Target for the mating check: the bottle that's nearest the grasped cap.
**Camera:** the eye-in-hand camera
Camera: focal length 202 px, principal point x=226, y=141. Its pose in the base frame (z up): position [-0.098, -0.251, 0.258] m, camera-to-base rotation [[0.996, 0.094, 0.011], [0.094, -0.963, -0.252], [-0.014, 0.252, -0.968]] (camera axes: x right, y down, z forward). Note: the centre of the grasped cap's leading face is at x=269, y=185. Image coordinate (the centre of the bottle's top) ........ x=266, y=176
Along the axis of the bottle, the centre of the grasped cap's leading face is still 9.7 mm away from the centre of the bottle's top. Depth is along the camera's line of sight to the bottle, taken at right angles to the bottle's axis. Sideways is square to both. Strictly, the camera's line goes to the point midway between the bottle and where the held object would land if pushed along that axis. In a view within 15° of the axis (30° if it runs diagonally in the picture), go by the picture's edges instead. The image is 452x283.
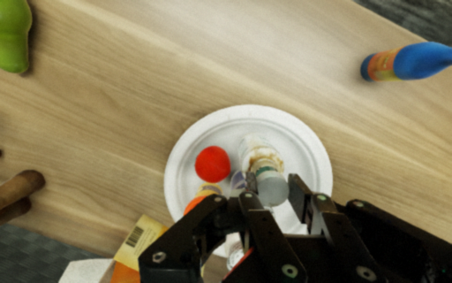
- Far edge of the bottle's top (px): x=271, y=186
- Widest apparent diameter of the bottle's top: 25 px
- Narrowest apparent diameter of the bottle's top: 22 px
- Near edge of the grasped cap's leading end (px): x=263, y=171
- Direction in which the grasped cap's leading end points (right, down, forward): [0.02, -0.24, 0.97]
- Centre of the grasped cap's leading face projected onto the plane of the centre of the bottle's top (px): x=267, y=180
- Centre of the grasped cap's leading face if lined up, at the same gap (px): x=268, y=181
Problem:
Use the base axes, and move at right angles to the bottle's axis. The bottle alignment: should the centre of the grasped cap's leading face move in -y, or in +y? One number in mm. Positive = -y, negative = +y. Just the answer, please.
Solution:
-3.5
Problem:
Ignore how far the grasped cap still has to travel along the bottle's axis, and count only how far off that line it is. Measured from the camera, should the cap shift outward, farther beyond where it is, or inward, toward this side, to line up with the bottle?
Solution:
Inward
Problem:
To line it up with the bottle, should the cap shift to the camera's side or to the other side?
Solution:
the camera's side
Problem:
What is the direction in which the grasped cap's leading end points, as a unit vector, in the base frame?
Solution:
[0.01, -0.01, -1.00]
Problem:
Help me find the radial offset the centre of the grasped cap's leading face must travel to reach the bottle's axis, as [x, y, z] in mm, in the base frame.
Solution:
[-1.4, 3.5, 0.0]
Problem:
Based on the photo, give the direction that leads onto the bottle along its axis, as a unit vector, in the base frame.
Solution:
[0.00, 0.00, -1.00]
